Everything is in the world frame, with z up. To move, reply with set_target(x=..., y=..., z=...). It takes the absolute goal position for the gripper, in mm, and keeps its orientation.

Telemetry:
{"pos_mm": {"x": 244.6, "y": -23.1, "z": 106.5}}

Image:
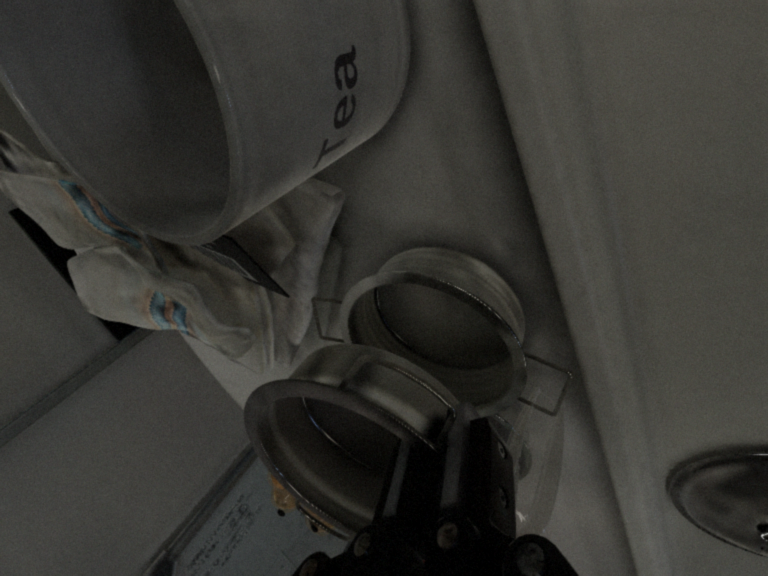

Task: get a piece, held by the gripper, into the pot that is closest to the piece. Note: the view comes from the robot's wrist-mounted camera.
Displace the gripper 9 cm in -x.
set_target(x=154.6, y=-23.1, z=106.5)
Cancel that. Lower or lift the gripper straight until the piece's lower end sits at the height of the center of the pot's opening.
set_target(x=244.6, y=-23.1, z=67.6)
